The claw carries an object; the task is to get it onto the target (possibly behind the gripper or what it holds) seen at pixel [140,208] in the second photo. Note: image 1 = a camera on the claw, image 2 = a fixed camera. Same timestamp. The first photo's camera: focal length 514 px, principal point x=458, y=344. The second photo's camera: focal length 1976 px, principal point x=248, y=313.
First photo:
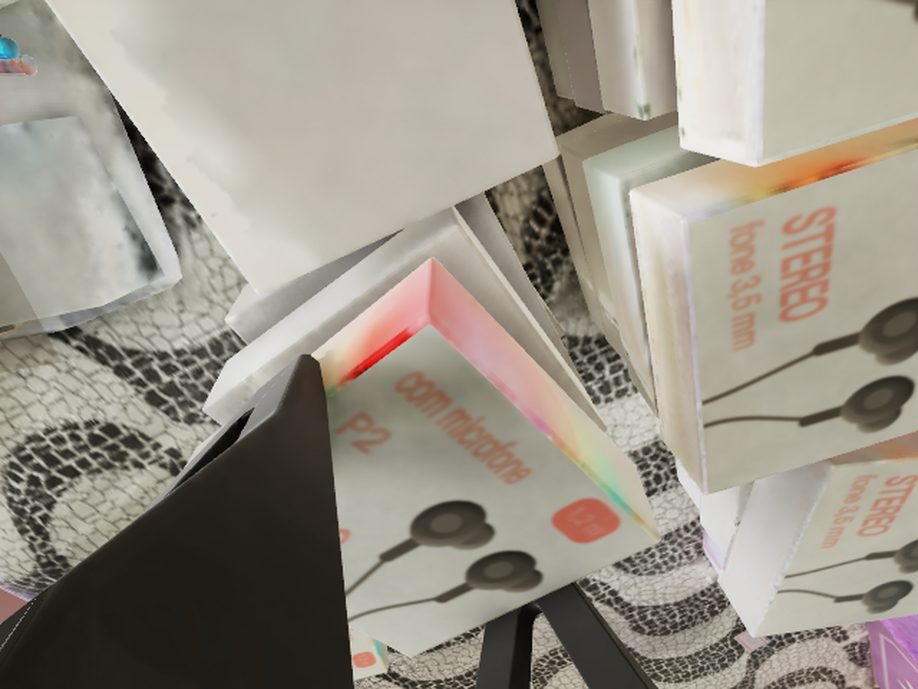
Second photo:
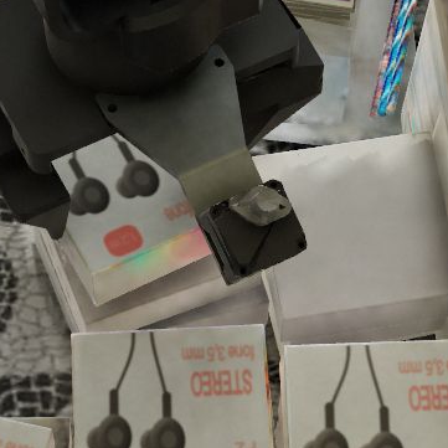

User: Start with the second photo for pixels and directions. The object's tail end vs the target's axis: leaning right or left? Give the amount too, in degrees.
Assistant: Left, 3.2 deg
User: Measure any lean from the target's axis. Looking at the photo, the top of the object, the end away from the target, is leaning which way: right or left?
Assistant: left
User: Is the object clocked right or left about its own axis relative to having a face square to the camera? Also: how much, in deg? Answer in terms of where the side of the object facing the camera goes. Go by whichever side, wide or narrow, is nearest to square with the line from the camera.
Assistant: Right, 22.1 deg
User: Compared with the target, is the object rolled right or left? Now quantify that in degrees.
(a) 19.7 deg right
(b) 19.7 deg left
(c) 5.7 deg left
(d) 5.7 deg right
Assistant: d
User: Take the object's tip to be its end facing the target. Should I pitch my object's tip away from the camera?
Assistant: Yes.
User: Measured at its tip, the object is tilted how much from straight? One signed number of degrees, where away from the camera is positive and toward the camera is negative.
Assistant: -6.9°
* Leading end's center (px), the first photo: x=422, y=455
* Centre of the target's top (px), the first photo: x=419, y=421
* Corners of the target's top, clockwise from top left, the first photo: x=201, y=411, x=457, y=224, x=606, y=430, x=392, y=558
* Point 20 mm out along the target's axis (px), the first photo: x=424, y=476
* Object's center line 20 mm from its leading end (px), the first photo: x=418, y=526
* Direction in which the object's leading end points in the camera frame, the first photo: [-0.02, -0.56, 0.83]
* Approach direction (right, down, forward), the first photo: [-0.13, -0.49, 0.86]
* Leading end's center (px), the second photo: x=140, y=194
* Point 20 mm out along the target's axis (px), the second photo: x=140, y=186
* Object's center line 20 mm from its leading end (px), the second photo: x=137, y=166
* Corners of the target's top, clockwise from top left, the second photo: x=19, y=157, x=191, y=99, x=263, y=261, x=87, y=323
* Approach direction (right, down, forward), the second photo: [-0.05, 0.38, 0.92]
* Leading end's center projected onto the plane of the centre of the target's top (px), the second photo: x=140, y=208
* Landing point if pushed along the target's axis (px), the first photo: x=419, y=422
